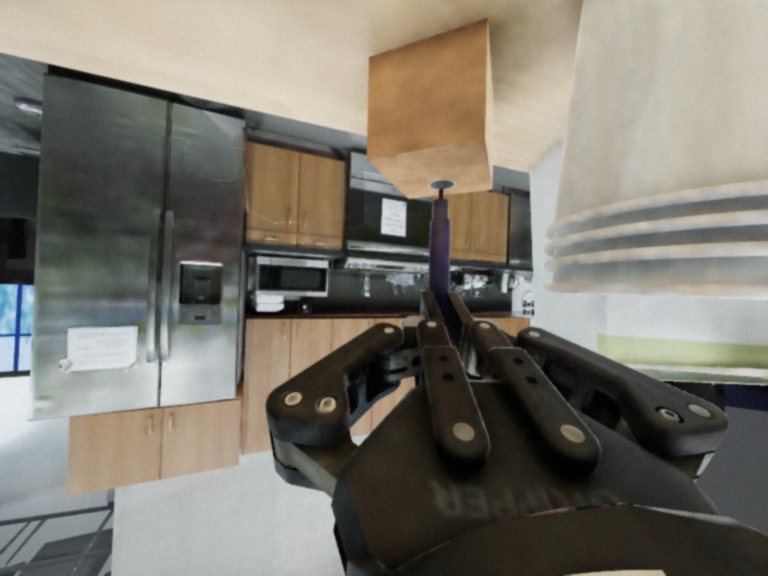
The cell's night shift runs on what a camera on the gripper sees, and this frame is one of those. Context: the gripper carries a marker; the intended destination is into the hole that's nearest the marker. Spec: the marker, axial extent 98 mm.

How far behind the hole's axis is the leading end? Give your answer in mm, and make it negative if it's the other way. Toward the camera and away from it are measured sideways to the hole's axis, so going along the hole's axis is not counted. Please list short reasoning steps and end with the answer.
Leading end at (441, 188), hole at (442, 184)
Gap along the axis ≈ 3.1 mm
Pushed straight in, it lands at (441, 182)
Its miss has a component of 2.0 px toward the viewer
Scale that way ≈ 0.62 px/mm
Offset = 2.0 / 0.62 = 3.2 mm
Answer: -3.2
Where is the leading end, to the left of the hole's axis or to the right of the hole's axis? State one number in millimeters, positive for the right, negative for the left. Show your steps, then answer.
Leading end at (441, 188), hole at (442, 184)
Gap along the axis ≈ 3.1 mm
Pushed straight in, it lands at (441, 182)
Its miss has a component of 0.9 px to the left
Scale that way ≈ 1.75 px/mm
Offset = 0.9 / 1.75 = 0.5 mm
Answer: -0.5
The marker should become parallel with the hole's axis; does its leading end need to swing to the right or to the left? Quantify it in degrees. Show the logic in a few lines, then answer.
Leading end at (441, 188)
50 mm back along its center line: (439, 274)
If it were straight, that would be at (439, 274)
The difference has a component of 0.0 px to the left
At about 1.77 px/mm, that's 0.0 / 1.77 = 0.0 mm
Its tail end leans asin(0.0 / 50) = 0° that way
Answer: 0°
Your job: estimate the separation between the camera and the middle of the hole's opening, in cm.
18.3 cm
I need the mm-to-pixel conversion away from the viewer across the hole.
0.6
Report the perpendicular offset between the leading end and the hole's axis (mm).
3.3
